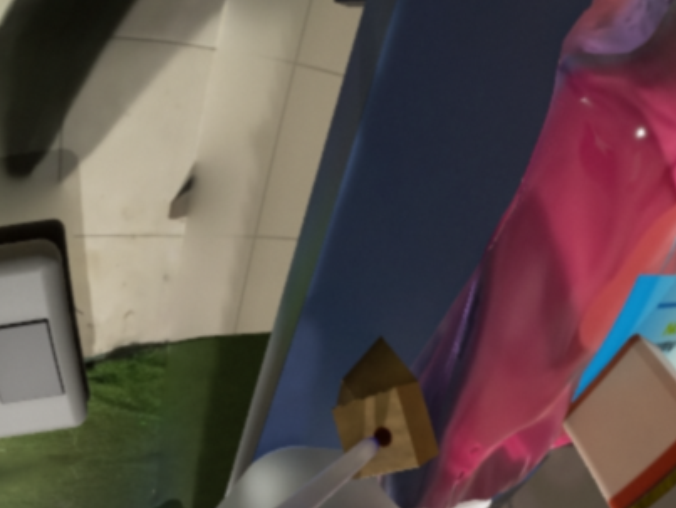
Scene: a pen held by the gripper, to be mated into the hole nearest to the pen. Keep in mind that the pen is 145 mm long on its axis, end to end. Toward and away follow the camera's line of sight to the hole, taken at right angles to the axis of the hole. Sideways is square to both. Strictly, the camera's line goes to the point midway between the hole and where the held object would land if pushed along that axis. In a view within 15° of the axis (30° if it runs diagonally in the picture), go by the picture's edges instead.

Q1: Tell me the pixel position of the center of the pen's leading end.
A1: (373, 443)
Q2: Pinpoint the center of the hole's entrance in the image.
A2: (382, 436)
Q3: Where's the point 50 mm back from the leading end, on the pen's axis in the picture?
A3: (322, 486)
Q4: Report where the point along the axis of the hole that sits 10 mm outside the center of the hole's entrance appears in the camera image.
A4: (371, 441)
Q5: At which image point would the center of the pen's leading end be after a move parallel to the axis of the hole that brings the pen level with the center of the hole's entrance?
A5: (375, 442)
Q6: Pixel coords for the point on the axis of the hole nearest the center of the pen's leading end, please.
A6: (380, 437)
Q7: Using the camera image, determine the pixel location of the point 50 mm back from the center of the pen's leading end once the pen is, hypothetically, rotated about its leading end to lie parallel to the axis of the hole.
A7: (306, 470)
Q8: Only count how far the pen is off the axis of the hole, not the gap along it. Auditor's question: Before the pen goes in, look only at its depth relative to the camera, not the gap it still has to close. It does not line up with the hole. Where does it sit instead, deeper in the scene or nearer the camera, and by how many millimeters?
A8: Deeper in the scene, 4.8 mm
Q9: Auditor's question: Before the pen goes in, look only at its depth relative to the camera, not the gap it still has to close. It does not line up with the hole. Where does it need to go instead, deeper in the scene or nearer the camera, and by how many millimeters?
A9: Nearer the camera, 4.8 mm
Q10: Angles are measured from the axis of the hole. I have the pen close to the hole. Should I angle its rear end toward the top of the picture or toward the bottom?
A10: Top
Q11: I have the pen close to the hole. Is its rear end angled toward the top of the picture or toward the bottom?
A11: Bottom
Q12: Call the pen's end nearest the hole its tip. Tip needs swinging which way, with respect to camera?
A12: Toward the camera.
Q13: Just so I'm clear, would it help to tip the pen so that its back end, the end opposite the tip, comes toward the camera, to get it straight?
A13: No
